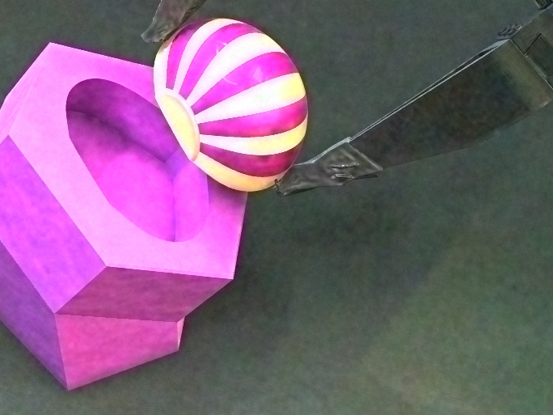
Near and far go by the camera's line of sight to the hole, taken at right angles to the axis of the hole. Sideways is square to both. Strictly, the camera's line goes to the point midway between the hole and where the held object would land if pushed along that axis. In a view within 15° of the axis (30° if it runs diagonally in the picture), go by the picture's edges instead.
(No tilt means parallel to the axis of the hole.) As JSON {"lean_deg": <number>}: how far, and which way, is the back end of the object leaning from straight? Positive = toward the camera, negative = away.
{"lean_deg": 17}
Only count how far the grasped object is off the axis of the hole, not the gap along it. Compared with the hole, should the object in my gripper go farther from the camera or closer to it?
It should go closer to the camera.
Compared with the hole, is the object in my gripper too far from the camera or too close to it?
It's too far from the camera.
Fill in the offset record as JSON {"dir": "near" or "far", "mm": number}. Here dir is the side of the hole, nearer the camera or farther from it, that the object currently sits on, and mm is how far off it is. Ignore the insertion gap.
{"dir": "far", "mm": 18.4}
